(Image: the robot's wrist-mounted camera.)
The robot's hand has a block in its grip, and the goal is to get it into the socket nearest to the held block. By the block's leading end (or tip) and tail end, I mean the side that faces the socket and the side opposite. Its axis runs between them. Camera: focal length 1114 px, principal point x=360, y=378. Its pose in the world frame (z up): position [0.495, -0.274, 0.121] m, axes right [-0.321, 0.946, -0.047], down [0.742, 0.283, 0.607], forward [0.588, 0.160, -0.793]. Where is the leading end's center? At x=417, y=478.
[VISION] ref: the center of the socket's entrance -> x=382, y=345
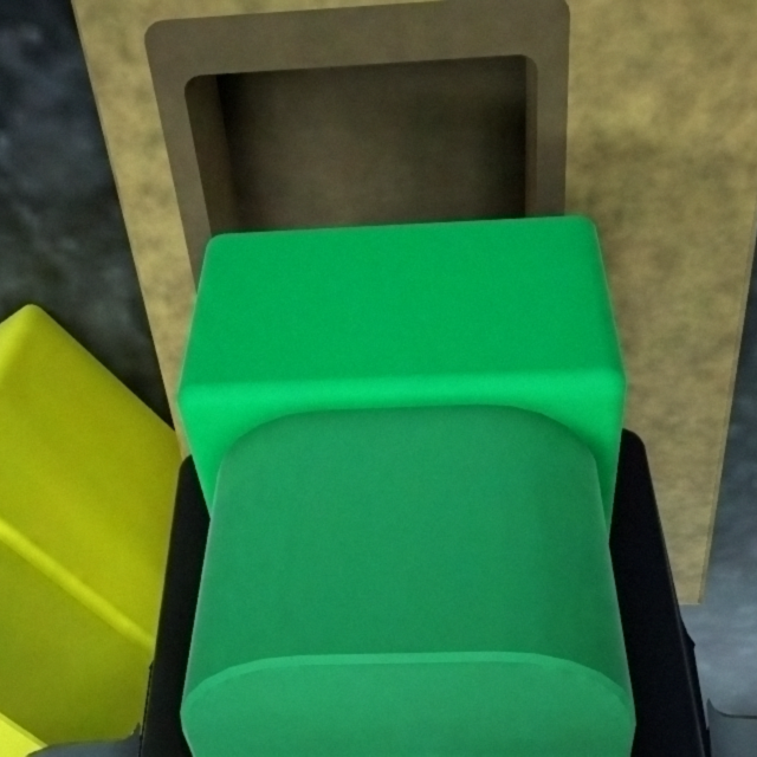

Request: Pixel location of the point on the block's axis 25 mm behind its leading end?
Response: x=419, y=706
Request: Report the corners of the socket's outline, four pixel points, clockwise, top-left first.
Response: x=181, y=76, x=538, y=53, x=532, y=546, x=272, y=553
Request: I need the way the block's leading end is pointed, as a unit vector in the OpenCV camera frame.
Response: [0.03, -0.71, 0.71]
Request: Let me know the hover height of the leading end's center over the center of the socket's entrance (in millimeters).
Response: 20 mm
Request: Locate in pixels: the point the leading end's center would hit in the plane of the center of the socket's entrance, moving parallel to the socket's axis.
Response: x=418, y=359
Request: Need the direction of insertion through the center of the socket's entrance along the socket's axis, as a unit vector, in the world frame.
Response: [0.00, 0.00, -1.00]
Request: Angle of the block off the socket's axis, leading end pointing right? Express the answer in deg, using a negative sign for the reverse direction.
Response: -1.1
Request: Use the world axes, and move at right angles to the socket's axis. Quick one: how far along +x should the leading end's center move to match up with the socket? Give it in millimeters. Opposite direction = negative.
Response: 0
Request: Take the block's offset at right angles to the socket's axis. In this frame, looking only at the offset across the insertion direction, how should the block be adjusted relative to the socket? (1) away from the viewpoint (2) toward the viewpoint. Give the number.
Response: 2
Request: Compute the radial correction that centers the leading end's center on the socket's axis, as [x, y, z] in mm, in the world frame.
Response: [-0.3, -4.5, 0.0]
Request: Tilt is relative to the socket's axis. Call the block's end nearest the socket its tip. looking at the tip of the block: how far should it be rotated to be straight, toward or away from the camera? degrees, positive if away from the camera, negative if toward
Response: +7.4°
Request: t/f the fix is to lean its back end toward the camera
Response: true
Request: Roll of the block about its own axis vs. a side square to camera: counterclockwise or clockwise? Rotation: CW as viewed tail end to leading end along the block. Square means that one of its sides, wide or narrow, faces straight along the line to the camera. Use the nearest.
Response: counterclockwise
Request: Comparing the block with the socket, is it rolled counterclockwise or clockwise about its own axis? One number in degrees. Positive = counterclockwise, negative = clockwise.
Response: -0.3
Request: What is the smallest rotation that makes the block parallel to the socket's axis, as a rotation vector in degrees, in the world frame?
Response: [3, -7, 0]
